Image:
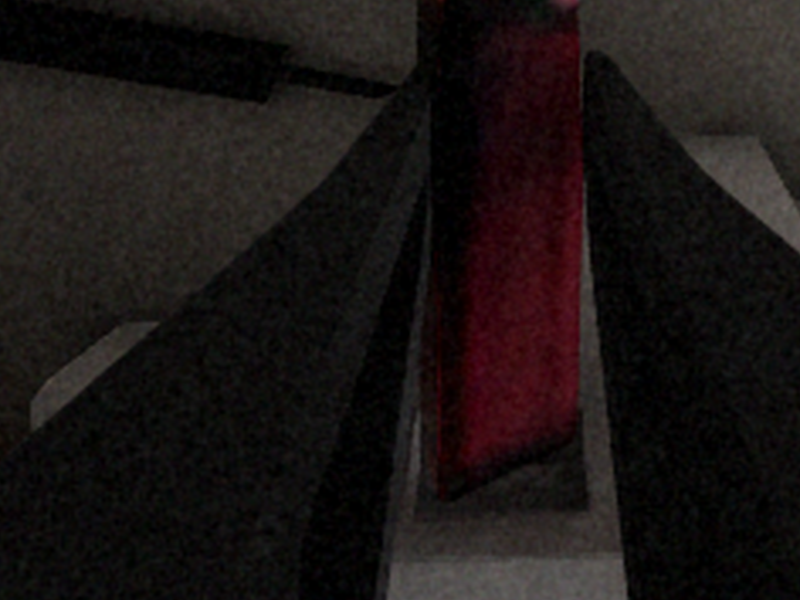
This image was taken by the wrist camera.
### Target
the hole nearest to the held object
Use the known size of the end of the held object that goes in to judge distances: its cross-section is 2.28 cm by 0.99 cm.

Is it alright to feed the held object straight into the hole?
Not yet. Twist the held object 24.6 degrees clockwise, as seen from its rear end. Then slide it straight in.

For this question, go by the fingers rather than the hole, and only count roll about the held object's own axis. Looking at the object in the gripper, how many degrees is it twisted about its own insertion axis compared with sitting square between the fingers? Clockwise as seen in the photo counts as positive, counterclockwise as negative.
-23.9°

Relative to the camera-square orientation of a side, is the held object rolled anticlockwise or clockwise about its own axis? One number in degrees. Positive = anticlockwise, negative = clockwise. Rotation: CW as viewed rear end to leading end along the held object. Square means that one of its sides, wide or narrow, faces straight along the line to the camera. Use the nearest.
21.7
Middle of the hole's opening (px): [499, 457]
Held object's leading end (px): [498, 445]
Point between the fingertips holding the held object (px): [510, 92]
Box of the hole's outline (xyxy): [401, 407, 594, 514]
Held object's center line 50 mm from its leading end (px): [493, 146]
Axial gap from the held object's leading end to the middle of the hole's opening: 4.6 mm
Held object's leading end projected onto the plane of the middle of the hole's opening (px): [499, 471]
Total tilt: 0.4 degrees
